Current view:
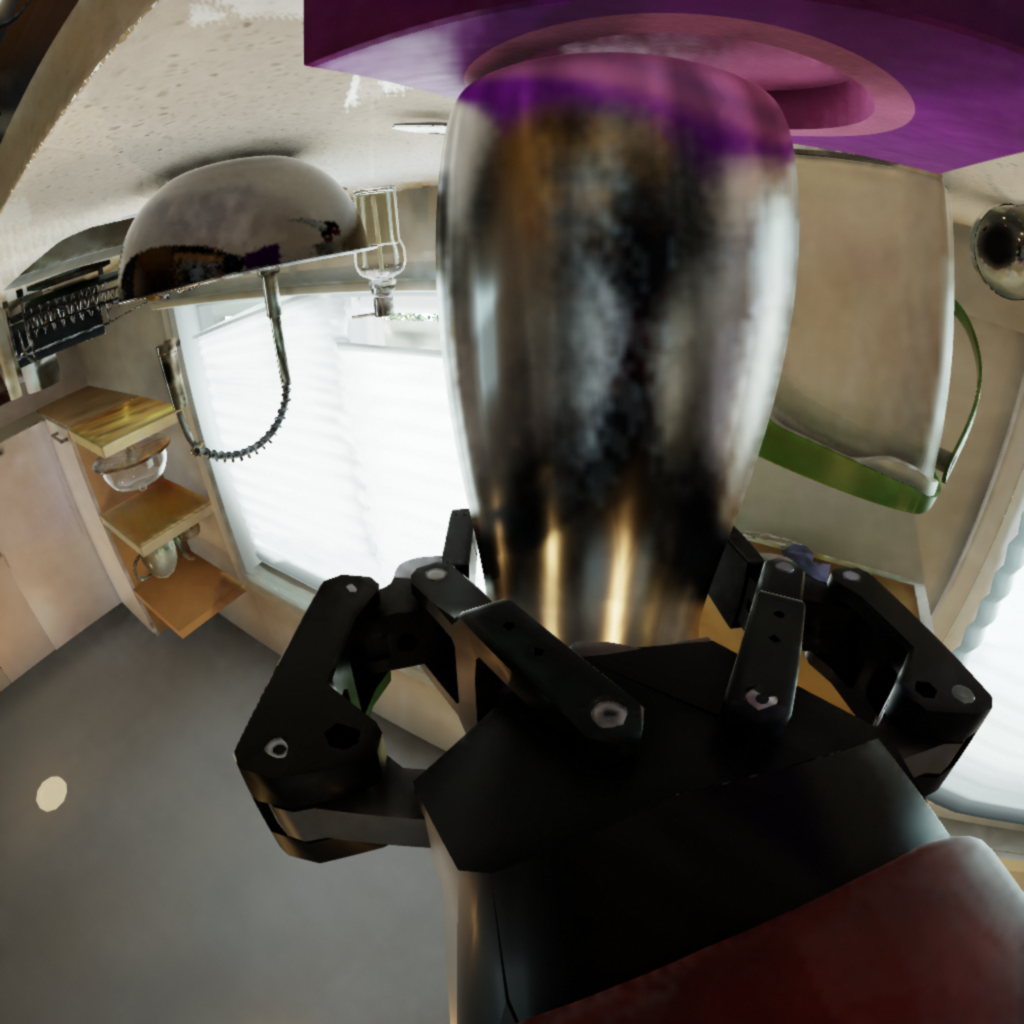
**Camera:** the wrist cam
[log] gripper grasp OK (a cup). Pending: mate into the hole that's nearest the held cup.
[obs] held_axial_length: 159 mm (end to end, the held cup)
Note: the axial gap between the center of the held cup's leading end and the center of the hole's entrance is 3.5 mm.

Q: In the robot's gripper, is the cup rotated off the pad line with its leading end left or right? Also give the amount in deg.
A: 2.4° left

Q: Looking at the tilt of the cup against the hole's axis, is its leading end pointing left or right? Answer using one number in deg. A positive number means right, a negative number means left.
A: -0.5

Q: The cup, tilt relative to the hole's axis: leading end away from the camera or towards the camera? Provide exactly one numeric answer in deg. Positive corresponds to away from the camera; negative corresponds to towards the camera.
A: +2.6

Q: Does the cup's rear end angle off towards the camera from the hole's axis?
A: yes
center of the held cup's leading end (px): x=620, y=102
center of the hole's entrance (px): x=692, y=93
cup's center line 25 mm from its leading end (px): x=622, y=199
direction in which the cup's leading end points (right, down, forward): [-0.03, -0.88, -0.48]
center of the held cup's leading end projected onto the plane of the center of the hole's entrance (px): x=620, y=89
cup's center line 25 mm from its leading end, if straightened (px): x=621, y=199
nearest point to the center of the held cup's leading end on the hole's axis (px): x=692, y=106
